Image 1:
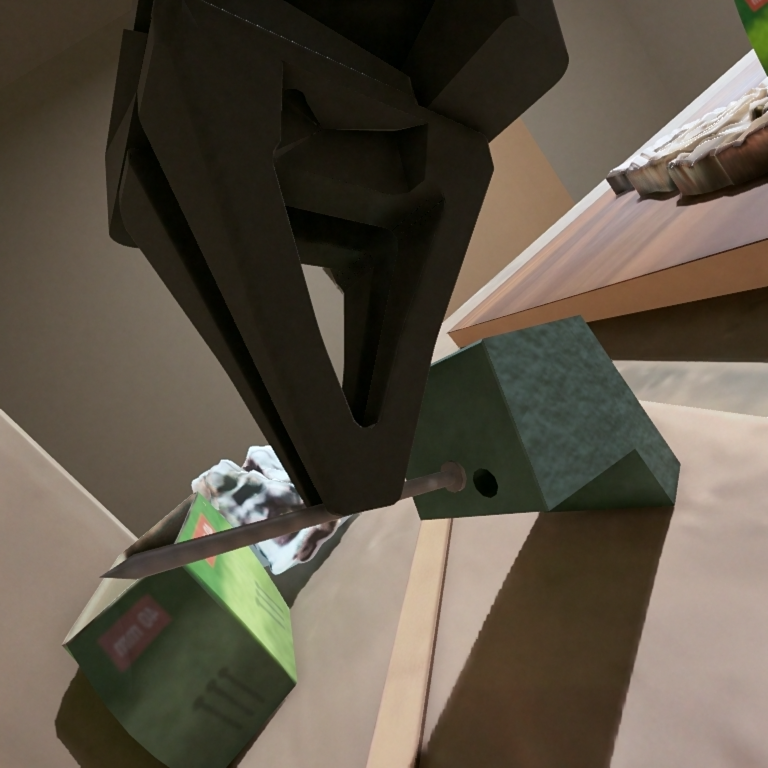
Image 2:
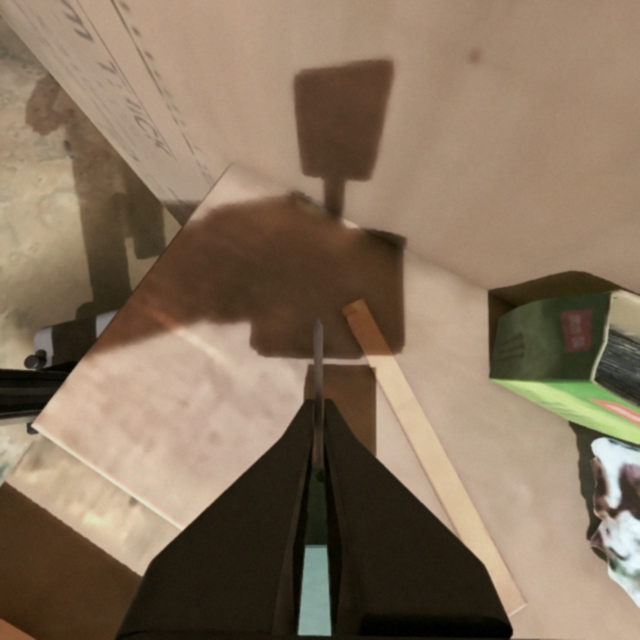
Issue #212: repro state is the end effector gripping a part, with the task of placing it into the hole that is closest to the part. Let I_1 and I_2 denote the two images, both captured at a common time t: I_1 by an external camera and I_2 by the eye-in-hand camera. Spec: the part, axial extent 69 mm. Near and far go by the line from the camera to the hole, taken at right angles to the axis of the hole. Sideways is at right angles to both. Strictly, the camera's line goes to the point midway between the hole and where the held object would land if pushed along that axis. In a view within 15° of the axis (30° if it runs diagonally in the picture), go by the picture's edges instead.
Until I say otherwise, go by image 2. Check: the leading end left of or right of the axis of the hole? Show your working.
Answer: Leading end at [318, 463], hole at [323, 476]
Gap along the axis ≈ 11.5 mm
Pushed straight in, it lands at [317, 486]
Its miss has a component of 5.9 px left
Scale that way ≈ 2.18 px/mm
Offset = 5.9 / 2.18 = 2.7 mm
Final answer: left
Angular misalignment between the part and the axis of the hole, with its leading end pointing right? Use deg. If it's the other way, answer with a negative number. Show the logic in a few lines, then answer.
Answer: Leading end at [318, 463]
50 mm back along its center line: [318, 363]
If it were straight, that would be at [320, 356]
The difference has a component of 1.4 px left
At about 2.57 px/mm, that's 1.4 / 2.57 = 0.5 mm
Its rear end leans asin(0.5 / 50) = 1° that way, so its leading end points right
Final answer: +1
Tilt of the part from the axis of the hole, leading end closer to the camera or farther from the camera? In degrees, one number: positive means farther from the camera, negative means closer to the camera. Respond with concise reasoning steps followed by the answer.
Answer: If it were straight, the part would be seen about 50° from end-on
It's seen about 42° from end-on
Its rear end leans 50 - 42 = 8° closer to the camera, so its leading end points farther from the camera
Final answer: +8
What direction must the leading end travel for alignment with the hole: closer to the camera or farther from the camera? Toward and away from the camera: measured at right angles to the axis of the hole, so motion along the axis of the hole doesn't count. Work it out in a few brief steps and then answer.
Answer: Image 2: leading end at [318, 463], hole at [323, 476]
Image 1: leading end at [454, 475], hole at [485, 483]
Let g be the gap along the axis, d the offset away from image 2's camera, and s the offset to the right in image 2
s ≈ -2.7 mm
In image 2 it looks 4.8 mm out along the axis: 0.75 g + 0.67 d + 0.01 s = 4.8
In image 1 it looks -4.6 mm across the axis (down is positive): 0.95 d - 0.3 s = -4.6
Solving: g = 11.5 mm, d = -5.7 mm
Final answer: farther
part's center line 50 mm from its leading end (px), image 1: [238, 537]
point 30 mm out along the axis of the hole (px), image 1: [394, 533]
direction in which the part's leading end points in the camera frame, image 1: [0.78, -0.07, 0.62]
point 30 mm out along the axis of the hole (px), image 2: [325, 418]
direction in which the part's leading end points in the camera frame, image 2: [0.00, 0.94, 0.35]
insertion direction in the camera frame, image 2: [-0.02, 0.98, 0.22]
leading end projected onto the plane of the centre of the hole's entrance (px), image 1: [486, 459]
